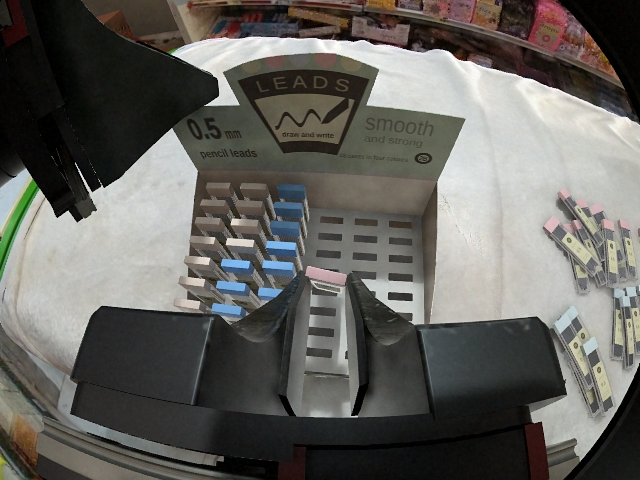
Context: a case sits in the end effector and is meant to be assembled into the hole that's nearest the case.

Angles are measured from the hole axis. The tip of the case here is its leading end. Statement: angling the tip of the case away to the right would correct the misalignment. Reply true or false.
false

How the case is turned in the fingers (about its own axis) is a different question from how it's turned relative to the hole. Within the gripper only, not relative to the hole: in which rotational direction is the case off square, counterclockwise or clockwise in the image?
Clockwise

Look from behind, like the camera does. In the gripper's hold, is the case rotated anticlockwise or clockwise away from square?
It's rotated clockwise by 12 degrees.

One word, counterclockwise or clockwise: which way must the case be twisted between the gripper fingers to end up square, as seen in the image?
counterclockwise

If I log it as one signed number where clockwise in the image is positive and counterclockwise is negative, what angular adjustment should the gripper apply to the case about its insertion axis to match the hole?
-8°

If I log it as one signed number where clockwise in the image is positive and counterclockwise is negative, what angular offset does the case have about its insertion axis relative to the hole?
8°

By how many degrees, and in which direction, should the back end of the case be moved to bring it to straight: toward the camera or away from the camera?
13°, away from the camera

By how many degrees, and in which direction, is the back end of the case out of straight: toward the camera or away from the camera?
13°, toward the camera

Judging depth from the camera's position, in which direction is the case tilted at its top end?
Toward the camera's position

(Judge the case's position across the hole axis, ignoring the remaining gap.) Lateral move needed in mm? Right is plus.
-4.1 mm
